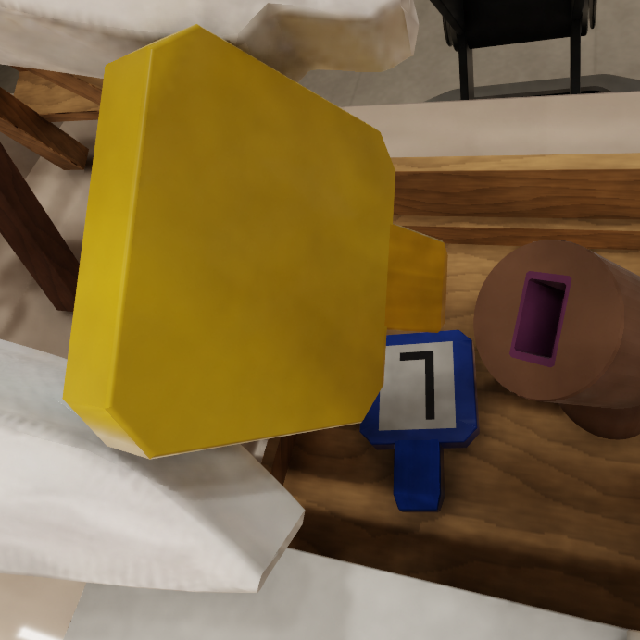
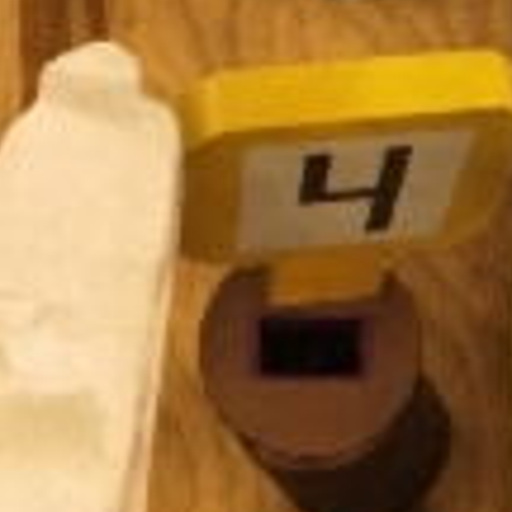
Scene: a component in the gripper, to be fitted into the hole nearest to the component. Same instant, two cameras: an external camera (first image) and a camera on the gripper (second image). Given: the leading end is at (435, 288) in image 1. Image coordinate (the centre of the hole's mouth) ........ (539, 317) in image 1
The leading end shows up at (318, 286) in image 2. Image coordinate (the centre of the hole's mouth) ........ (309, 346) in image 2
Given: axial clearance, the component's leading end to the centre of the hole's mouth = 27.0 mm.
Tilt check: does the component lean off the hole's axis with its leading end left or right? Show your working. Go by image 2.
Leading end at (318, 286)
30 mm back along its center line: (349, 143)
If it were straight, that would be at (323, 219)
The difference has a component of 27.4 px right
At about 13.27 px/mm, that's 27.4 / 13.27 = 2.1 mm
Its back end leans asin(2.1 / 30) = 4° that way, so its leading end points left
Answer: Left
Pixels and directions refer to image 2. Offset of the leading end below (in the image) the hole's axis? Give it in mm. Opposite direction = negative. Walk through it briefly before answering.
Leading end at (318, 286), hole at (309, 346)
Gap along the axis ≈ 27.0 mm
Pushed straight in, it lands at (314, 328)
Its miss has a component of 18.5 px toward the top of the picture
Scale that way ≈ 9.06 px/mm
Offset = 18.5 / 9.06 = 2.0 mm
Answer: -2.0
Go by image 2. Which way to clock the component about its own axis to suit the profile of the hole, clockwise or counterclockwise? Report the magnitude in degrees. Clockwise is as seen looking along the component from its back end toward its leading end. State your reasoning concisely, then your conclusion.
Across its leading end, its midline runs from (269, 291) to (366, 281)
Matched to the hole, that would run from (269, 284) to (366, 288)
So it's rolled about 9° counterclockwise
Answer: Clockwise, 9°
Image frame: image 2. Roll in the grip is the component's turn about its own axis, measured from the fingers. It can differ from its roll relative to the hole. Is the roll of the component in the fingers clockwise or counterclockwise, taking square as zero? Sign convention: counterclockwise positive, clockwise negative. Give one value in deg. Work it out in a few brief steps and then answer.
Across its leading end, its midline runs from (269, 291) to (366, 281)
Square in the fingers, that would run from (269, 283) to (366, 289)
So it's rolled about 10° counterclockwise
Answer: 10
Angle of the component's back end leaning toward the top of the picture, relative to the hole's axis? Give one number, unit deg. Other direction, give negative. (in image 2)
12
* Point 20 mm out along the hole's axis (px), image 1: (458, 293)
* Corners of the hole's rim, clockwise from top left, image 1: (528, 278), (566, 283), (551, 359), (513, 350)
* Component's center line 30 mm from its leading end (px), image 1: (229, 247)
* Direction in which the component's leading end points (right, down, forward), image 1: [0.57, 0.14, 0.81]
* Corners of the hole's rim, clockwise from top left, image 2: (258, 316), (362, 319), (361, 377), (256, 373)
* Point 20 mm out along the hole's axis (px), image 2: (311, 319)
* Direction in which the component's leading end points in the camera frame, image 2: [-0.03, 0.37, 0.93]
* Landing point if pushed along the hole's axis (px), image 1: (551, 322)
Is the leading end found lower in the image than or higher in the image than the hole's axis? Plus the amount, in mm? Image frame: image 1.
Lower, 0.3 mm
